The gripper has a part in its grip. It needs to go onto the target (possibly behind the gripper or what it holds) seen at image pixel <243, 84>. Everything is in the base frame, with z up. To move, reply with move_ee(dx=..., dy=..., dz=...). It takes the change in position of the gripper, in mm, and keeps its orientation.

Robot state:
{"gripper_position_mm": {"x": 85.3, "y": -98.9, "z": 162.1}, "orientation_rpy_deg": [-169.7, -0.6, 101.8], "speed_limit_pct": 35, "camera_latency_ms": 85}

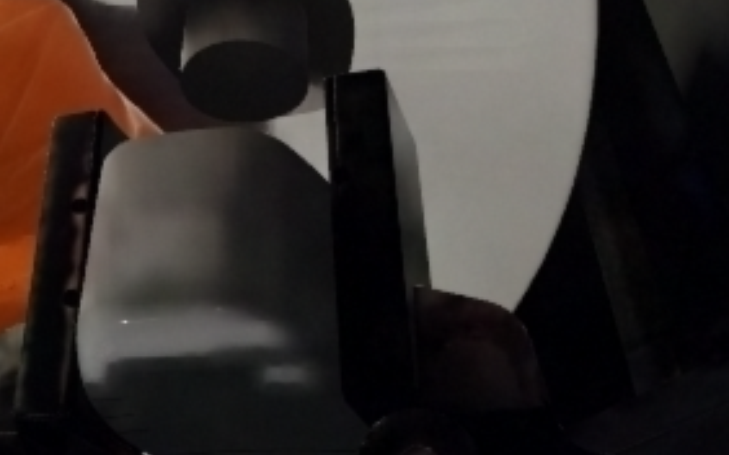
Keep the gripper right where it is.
move_ee(dx=0.0, dy=0.0, dz=0.0)

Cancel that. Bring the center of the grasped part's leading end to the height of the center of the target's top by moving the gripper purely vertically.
move_ee(dx=0.0, dy=0.0, dz=-23.3)
